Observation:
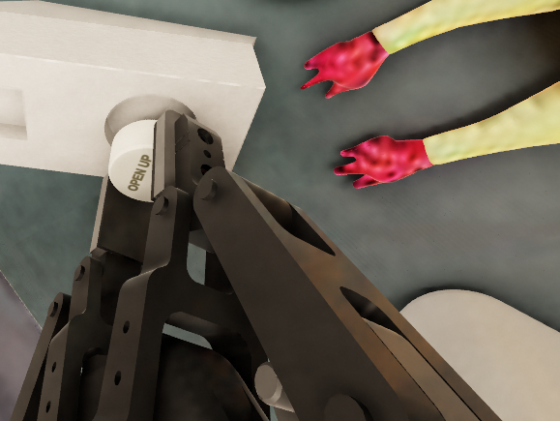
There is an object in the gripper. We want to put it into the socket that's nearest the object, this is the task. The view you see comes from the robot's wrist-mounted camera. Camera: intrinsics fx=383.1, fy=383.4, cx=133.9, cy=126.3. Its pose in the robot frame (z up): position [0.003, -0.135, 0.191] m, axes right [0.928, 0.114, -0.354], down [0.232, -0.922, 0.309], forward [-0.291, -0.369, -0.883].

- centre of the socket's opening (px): (151, 132)
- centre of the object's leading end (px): (151, 150)
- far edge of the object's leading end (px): (150, 176)
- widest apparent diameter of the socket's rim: 95 px
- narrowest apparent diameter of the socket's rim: 71 px
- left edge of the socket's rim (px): (104, 129)
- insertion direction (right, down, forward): [0.07, -0.66, 0.75]
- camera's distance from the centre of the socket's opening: 14.9 cm
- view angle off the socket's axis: 42°
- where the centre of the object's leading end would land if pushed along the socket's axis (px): (152, 144)
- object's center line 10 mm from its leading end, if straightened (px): (150, 168)
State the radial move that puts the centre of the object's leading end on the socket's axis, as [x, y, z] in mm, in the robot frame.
[-0.3, 5.8, 2.3]
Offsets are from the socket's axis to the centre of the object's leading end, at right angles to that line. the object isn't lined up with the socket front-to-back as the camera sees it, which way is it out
back, away from the camera
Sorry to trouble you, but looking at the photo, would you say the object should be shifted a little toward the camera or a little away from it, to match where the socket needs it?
toward
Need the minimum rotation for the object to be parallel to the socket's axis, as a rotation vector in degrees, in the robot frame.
[0, 1, 0]
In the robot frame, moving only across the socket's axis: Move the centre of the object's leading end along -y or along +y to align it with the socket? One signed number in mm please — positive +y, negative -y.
6
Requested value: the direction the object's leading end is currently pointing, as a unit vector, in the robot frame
[-0.29, 0.34, -0.90]
